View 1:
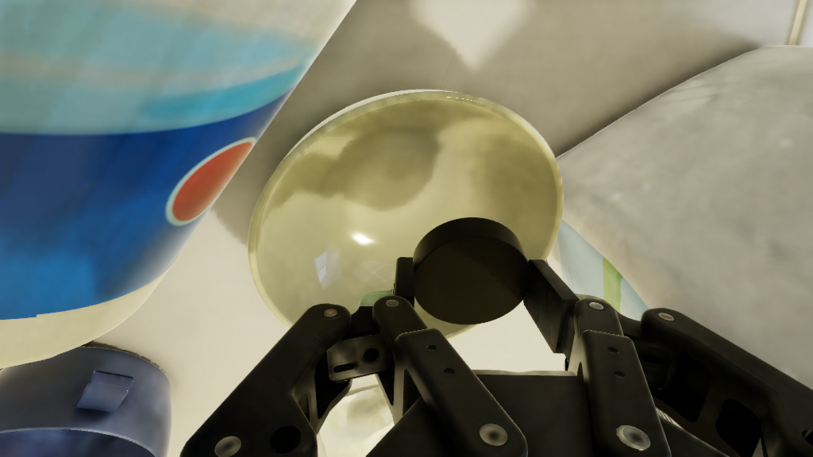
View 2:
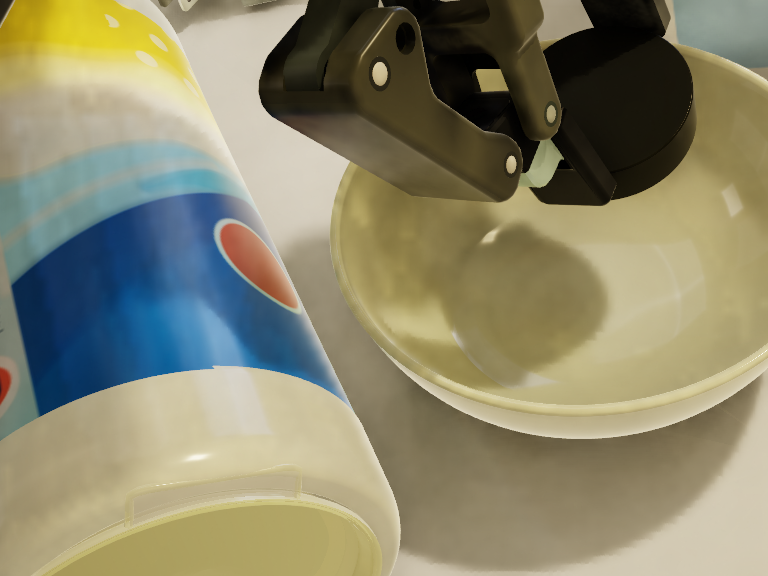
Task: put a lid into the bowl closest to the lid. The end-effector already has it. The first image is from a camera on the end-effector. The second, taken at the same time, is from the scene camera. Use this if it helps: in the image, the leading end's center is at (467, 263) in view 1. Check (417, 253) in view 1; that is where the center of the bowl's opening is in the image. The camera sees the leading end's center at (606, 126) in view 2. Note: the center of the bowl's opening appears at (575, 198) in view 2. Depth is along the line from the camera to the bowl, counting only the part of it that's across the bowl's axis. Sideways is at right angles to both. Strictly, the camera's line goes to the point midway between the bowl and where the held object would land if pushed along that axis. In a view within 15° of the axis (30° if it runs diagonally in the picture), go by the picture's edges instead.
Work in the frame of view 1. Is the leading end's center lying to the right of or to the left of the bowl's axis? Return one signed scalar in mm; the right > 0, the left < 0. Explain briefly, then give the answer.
Leading end at (467, 263), bowl at (417, 253)
Gap along the axis ≈ 8.8 mm
Pushed straight in, it lands at (460, 250)
Its miss has a component of 40.0 px to the right
Scale that way ≈ 2.2 px/mm
Offset = 40.0 / 2.2 = 18.2 mm
Answer: 18.2

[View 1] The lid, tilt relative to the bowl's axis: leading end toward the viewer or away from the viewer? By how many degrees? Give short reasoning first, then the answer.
If it were straight, the lid would be seen about 47° from end-on
It's seen about 40° from end-on
Its rear end leans 47 - 40 = 7° toward the viewer, so its leading end points away from the viewer
Answer: 7 degrees away

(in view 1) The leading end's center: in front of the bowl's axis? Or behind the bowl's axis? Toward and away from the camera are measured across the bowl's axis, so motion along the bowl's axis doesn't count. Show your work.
View 1: leading end at (467, 263), bowl at (417, 253)
View 2: leading end at (606, 126), bowl at (575, 198)
Let g be the gap along the axis, d the offset away from view 1's camera, and s the offset to the right in view 1
s ≈ 18.2 mm
In view 1 it looks 12.5 mm out along the axis: 0.68 g + 0.73 d - 0.06 s = 12.5
In view 2 it looks 10.1 mm across the axis (right is positive): 1.0 d = 10.1
Solving: g = 9.1 mm, d = 10.1 mm
Answer: behind

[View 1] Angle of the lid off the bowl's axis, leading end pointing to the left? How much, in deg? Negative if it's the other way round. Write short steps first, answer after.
Leading end at (467, 263)
10 mm back along its center line: (470, 278)
If it were straight, that would be at (475, 278)
The difference has a component of 4.9 px to the left
At about 2.37 px/mm, that's 4.9 / 2.37 = 2.1 mm
Its rear end leans asin(2.1 / 10) = 12° that way, so its leading end points to the right
Answer: -12
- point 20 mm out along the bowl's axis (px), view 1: (429, 284)
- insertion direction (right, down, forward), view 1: [-0.23, -0.58, 0.78]
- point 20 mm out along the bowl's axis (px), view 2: (571, 146)
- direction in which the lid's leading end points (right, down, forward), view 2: [0.32, 0.43, 0.84]
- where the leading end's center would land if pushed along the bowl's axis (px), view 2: (607, 149)

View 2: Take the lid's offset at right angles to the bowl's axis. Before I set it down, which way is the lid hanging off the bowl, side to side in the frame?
Right
